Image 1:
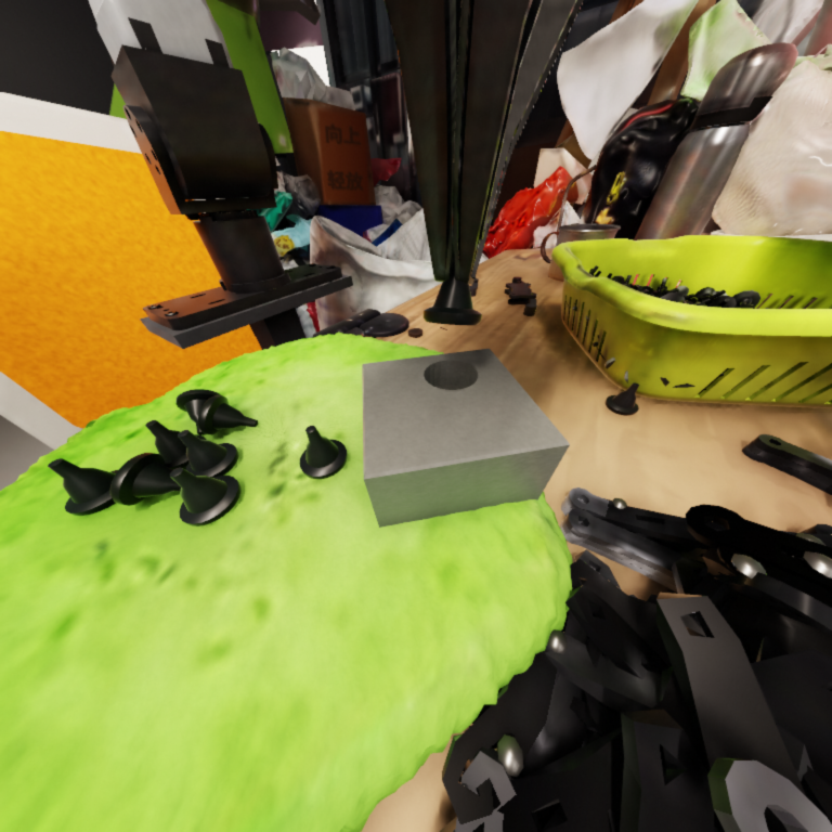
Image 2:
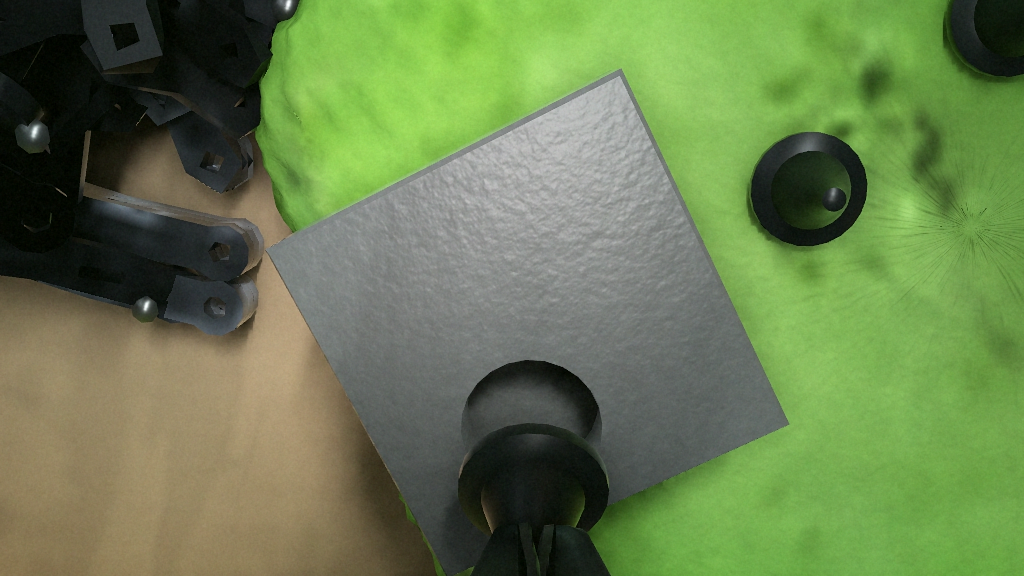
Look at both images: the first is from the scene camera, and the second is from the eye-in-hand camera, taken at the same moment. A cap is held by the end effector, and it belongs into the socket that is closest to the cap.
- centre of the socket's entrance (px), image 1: (450, 373)
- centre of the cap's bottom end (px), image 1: (451, 322)
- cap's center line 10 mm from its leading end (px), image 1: (455, 281)
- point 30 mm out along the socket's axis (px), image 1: (457, 267)
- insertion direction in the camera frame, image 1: [0.04, 0.74, 0.67]
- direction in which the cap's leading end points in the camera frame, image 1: [-0.06, 0.91, 0.41]
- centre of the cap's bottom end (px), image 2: (533, 475)
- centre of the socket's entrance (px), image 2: (531, 428)
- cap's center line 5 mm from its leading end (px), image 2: (532, 508)
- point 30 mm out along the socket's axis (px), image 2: (524, 537)
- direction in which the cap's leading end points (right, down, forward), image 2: [0.04, -0.51, 0.86]
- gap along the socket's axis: 17 mm
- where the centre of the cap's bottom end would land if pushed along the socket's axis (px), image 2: (536, 422)
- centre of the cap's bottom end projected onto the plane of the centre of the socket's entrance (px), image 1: (448, 374)
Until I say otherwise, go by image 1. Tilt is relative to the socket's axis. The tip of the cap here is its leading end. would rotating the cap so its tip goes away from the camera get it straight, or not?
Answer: yes
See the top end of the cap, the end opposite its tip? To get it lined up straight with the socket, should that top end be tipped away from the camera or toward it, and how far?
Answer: Toward the camera, 19 degrees.
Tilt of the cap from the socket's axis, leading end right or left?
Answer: left
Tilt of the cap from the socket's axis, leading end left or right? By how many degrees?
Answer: 3 deg left
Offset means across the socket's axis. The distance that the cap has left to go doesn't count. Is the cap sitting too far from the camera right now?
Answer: No
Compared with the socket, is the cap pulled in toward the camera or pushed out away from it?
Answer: Pulled in
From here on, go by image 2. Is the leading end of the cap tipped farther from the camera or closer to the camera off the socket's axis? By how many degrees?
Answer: 19 deg closer
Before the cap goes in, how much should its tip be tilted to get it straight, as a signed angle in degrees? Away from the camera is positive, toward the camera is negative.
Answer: +19°
